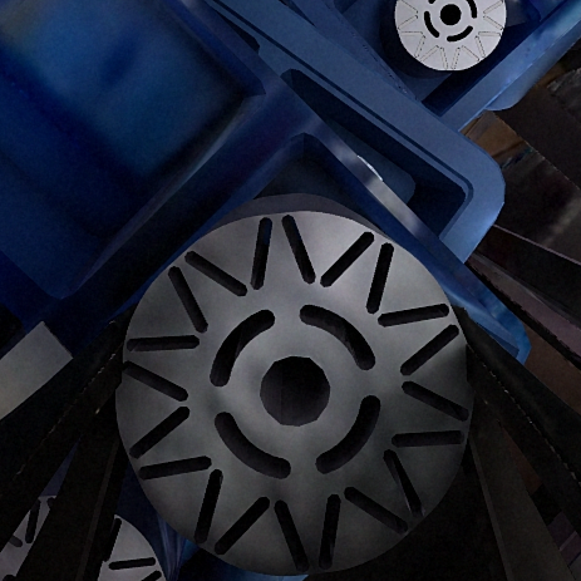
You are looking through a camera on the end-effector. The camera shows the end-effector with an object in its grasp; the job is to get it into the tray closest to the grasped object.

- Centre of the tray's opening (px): (311, 343)
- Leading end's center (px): (292, 311)
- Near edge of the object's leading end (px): (281, 193)
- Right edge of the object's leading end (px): (409, 299)
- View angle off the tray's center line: 30 deg
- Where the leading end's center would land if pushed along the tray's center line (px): (292, 301)
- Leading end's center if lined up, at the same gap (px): (312, 355)
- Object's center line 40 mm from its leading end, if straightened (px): (297, 403)

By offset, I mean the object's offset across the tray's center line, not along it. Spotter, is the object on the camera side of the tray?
Yes

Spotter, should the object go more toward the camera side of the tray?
No

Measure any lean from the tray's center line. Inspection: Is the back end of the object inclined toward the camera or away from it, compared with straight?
The back end is inclined 4° toward the camera.
